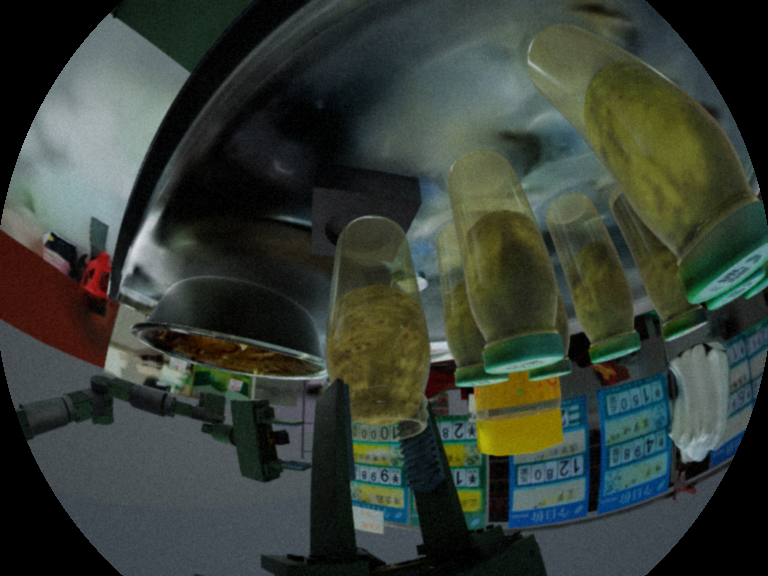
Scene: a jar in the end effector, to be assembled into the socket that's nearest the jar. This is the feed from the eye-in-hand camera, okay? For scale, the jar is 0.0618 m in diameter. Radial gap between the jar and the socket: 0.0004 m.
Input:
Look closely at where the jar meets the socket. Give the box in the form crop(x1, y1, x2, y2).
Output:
crop(190, 160, 540, 510)
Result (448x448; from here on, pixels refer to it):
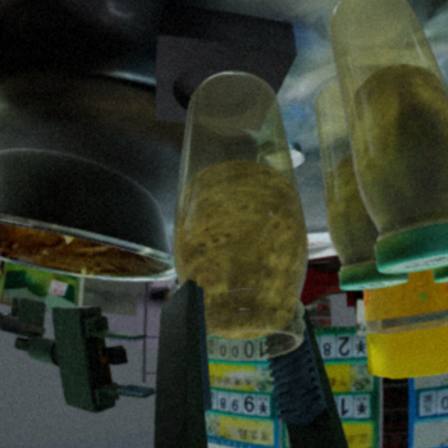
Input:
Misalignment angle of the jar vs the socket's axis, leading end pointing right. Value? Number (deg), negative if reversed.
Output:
-1.5
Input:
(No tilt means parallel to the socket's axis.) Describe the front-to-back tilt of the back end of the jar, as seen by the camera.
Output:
Leaning toward the camera
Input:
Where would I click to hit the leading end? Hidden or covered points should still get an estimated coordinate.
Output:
(233, 106)
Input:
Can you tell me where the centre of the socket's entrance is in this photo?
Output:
(216, 93)
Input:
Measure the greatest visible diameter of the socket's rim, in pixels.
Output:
88
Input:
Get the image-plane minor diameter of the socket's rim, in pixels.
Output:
54
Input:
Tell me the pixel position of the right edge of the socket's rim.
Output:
(260, 95)
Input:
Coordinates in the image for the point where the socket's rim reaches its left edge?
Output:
(172, 92)
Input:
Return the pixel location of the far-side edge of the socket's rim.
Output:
(216, 117)
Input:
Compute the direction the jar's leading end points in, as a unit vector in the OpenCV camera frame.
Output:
[-0.06, -0.68, 0.73]
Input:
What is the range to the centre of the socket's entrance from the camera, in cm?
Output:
24.7 cm
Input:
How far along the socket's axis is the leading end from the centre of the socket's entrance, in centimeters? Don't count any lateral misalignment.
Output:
1.26 cm
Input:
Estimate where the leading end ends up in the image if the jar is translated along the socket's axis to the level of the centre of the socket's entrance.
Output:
(233, 92)
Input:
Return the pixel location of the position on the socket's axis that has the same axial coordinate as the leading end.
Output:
(215, 107)
